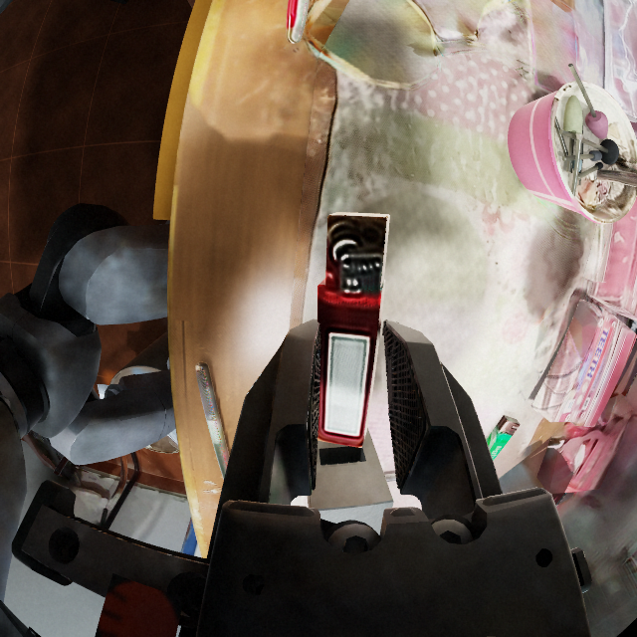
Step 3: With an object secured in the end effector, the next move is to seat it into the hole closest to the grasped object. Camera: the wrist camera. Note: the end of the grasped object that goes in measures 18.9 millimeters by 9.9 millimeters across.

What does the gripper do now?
Tilt the object's back end 6° away from the viewer, pivoting on its leading end. Roll it 23° anticlockwise, as seen from its back end. Move the object 0.5 mm to the right and 0.5 mm away from the viewer. Then push it straight in.

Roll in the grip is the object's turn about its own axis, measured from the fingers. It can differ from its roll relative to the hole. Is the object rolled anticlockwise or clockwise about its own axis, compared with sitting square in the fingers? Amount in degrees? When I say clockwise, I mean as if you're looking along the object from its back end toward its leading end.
15° clockwise

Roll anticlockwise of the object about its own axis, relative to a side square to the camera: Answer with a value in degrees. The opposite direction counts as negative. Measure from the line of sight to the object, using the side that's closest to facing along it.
-11

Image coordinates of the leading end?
[341, 437]

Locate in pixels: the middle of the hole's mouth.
[342, 455]

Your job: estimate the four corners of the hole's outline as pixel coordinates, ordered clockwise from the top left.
[318, 448], [361, 444], [366, 461], [320, 465]

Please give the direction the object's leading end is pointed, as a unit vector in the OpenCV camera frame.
[0.00, 0.90, 0.44]

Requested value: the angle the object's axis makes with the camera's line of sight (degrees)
42

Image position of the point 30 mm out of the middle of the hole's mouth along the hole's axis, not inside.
[344, 399]

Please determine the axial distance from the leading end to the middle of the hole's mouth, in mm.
10.8

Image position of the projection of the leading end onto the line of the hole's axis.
[343, 436]

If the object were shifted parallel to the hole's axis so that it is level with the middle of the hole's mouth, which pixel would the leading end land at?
[340, 455]
